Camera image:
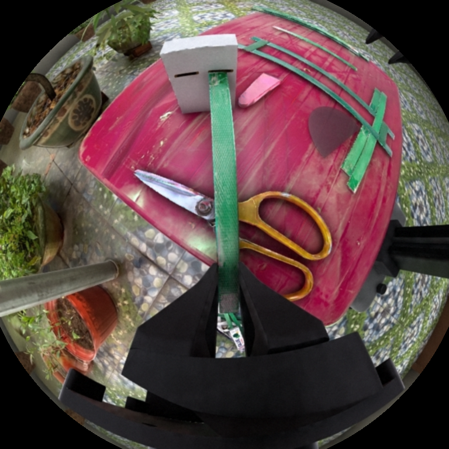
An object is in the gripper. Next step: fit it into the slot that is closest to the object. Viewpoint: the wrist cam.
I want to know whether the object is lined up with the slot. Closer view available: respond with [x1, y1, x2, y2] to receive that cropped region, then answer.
[170, 40, 270, 140]
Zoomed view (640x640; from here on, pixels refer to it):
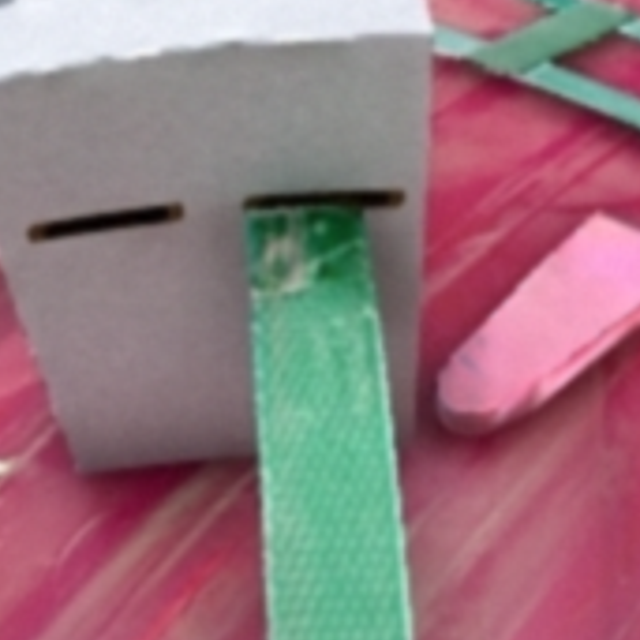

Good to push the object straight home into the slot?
Not yet. Swing the object's rear end 7° closer to the camera, pivoting on its leading end. Shift the object 2.6 mm right. Then push it straight in.

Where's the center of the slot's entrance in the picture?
[323, 200]

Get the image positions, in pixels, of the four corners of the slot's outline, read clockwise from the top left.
[256, 197], [390, 191], [389, 206], [258, 212]

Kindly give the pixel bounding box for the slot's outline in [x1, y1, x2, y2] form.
[256, 191, 390, 212]

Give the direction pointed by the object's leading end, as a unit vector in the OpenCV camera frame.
[-0.05, -1.00, -0.08]

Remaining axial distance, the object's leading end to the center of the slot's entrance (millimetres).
1.5 mm

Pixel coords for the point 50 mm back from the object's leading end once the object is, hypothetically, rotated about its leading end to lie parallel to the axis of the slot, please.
[315, 462]

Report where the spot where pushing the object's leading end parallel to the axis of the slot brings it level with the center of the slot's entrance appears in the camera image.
[304, 204]
